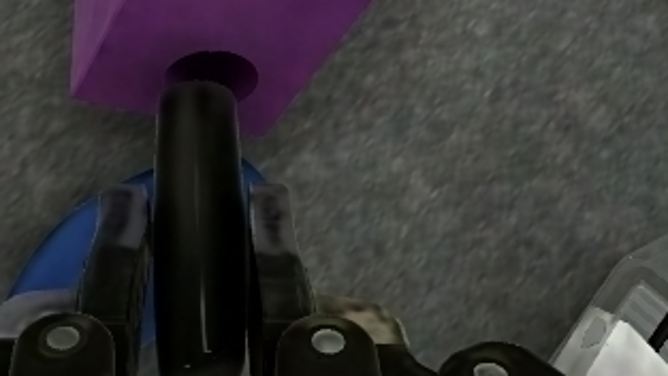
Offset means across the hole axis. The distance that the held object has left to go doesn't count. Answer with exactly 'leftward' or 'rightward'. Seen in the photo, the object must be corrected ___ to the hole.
rightward
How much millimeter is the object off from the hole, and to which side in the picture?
2.8 mm to the left
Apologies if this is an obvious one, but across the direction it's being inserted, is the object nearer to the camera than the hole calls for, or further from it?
nearer
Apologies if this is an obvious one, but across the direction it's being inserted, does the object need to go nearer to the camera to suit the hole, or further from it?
further
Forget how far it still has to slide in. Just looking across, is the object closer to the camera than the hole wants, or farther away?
closer
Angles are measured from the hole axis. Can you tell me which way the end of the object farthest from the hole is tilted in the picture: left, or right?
Left
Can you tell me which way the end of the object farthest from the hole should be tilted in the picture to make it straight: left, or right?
Right
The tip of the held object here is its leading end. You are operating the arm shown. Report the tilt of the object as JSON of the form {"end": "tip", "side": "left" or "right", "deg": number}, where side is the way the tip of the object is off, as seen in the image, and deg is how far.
{"end": "tip", "side": "right", "deg": 2}
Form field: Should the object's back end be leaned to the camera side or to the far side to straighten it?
The back end should be leaned 5° to the camera side.
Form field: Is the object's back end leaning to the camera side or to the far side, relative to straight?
The back end leans 5° to the far side.
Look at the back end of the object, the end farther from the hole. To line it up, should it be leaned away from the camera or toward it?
Toward it
